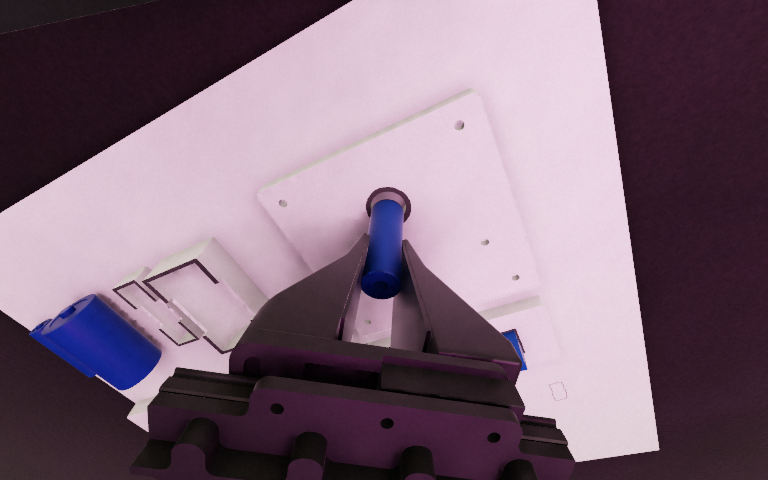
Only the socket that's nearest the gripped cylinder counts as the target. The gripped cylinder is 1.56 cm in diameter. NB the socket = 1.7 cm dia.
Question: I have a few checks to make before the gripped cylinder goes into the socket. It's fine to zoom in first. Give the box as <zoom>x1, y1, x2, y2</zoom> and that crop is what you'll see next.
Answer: <zoom>270, 150, 420, 300</zoom>
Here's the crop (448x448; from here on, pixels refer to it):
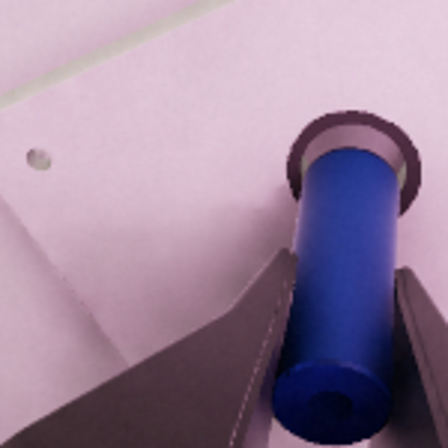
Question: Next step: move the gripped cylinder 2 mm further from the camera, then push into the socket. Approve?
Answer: No. That move goes the wrong way. Tilt the gripped cylinder's back end 4.2 degrees nearer to the camera, pivoting on its leading end. Move the gripped cylinder 2 mm nearer to the camera. Then slide it straight in.
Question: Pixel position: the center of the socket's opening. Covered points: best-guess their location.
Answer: (353,171)
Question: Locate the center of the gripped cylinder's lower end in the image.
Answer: (351,186)
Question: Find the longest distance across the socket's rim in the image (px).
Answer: 106 px
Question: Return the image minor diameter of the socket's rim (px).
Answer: 92 px
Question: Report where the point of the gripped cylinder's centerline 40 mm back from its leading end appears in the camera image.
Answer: (335,357)
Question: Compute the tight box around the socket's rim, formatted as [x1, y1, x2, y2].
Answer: [300, 124, 406, 217]
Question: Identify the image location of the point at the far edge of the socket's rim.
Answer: (348,217)
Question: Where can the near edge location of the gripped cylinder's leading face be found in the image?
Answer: (355,145)
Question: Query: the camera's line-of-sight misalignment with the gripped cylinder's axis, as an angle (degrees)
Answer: 34.4 degrees
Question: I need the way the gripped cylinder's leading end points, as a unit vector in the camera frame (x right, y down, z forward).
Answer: [0.06, -0.62, 0.78]
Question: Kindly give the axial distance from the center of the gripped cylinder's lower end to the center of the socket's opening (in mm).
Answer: 2 mm
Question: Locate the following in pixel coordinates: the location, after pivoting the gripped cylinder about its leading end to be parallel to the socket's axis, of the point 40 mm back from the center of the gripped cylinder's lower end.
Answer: (335,340)
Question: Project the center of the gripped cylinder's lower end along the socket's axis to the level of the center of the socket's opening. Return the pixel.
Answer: (351,181)
